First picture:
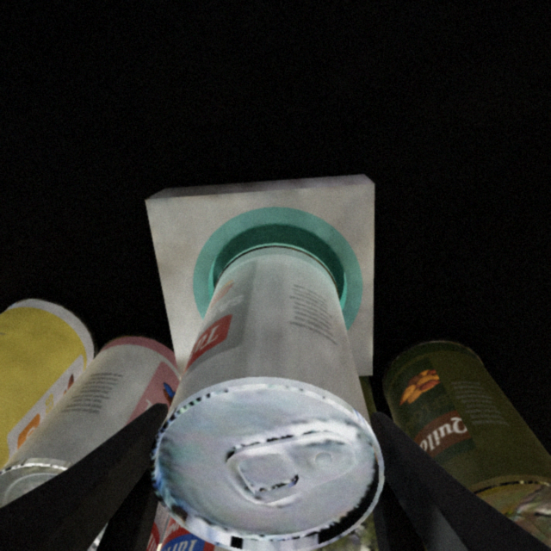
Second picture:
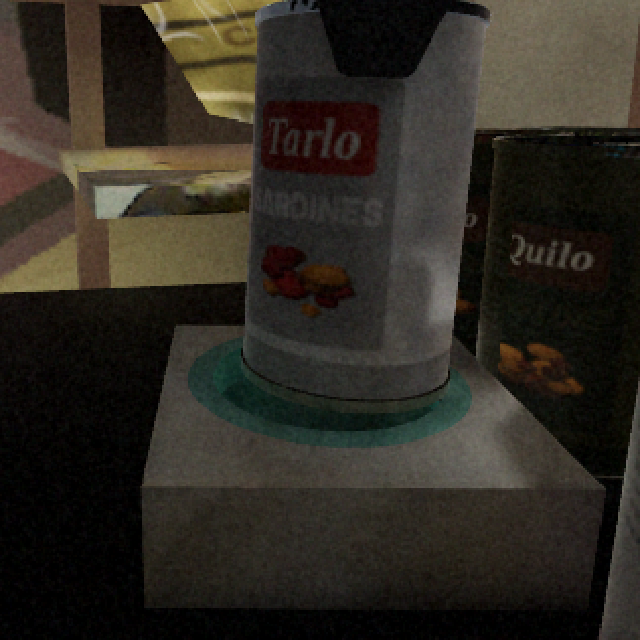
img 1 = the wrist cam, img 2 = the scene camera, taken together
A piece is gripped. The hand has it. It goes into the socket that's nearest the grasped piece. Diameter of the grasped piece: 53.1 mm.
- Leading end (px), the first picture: (276, 302)
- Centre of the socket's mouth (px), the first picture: (276, 290)
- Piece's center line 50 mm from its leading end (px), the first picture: (271, 376)
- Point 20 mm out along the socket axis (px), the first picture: (274, 312)
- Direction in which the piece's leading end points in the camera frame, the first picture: [0.03, -0.40, 0.92]
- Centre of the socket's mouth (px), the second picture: (324, 376)
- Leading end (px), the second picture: (341, 368)
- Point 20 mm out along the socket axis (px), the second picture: (327, 303)
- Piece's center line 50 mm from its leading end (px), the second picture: (356, 177)
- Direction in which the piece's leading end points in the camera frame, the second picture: [-0.03, 0.98, 0.20]
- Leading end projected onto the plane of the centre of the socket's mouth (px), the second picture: (341, 377)
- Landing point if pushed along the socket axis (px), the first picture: (276, 300)
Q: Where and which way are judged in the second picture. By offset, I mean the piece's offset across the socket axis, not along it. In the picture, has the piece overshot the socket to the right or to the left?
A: It has overshot to the right.
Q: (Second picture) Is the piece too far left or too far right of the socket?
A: right
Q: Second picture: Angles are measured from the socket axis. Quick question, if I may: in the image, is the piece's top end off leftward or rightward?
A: It is off 2° rightward.
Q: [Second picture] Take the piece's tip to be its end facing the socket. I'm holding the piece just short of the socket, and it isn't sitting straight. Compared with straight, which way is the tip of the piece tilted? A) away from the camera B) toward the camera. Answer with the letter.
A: B
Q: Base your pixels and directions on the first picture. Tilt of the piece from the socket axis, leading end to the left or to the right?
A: Left
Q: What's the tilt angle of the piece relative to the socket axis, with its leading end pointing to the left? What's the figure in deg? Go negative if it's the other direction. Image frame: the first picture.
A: +2
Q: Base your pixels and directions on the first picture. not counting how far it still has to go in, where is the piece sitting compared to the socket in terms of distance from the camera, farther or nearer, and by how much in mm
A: farther, 4 mm
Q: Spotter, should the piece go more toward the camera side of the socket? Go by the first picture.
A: Yes
